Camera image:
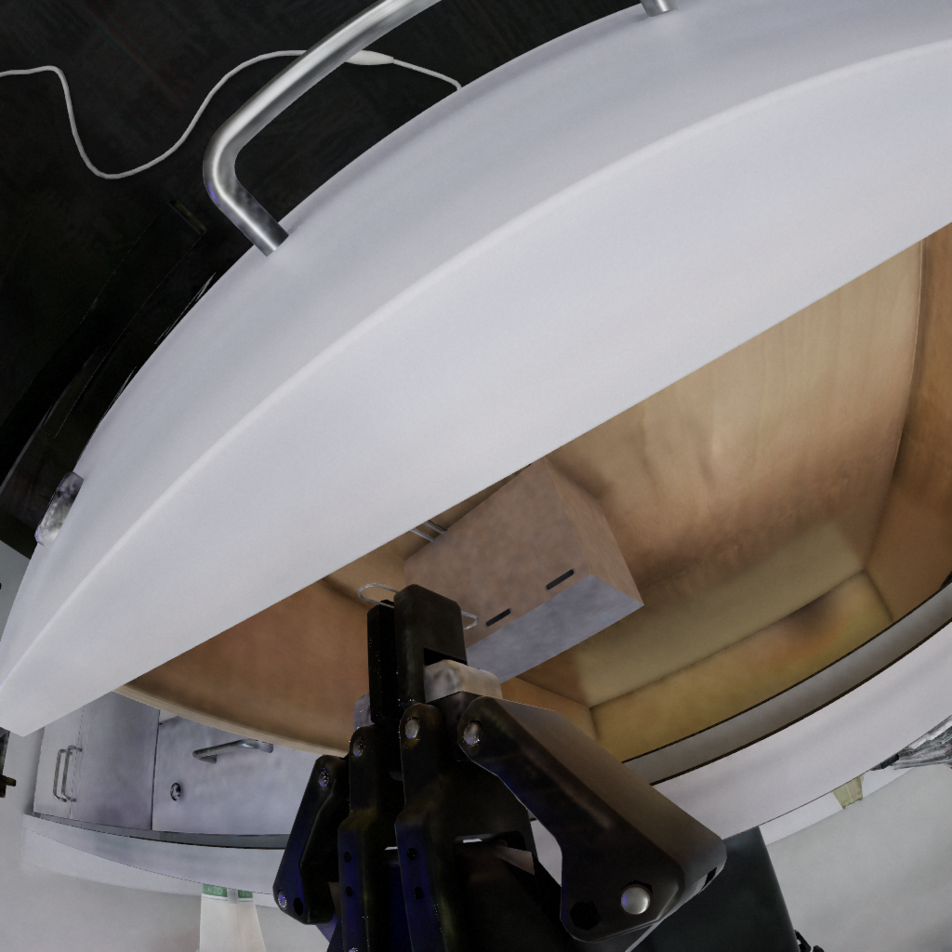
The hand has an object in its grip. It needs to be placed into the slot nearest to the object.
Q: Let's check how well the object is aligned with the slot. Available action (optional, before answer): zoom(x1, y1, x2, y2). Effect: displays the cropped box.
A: zoom(440, 590, 540, 690)
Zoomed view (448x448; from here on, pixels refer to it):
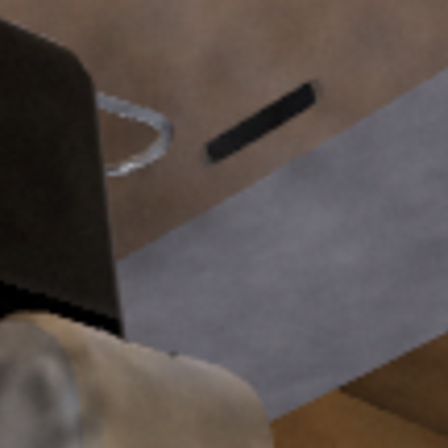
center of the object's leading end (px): [153, 157]
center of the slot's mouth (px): [260, 124]
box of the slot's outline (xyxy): [207, 83, 314, 162]
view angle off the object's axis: 43.3 degrees
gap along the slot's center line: 9.9 mm
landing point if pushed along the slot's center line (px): [235, 186]
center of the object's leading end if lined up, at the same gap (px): [178, 93]
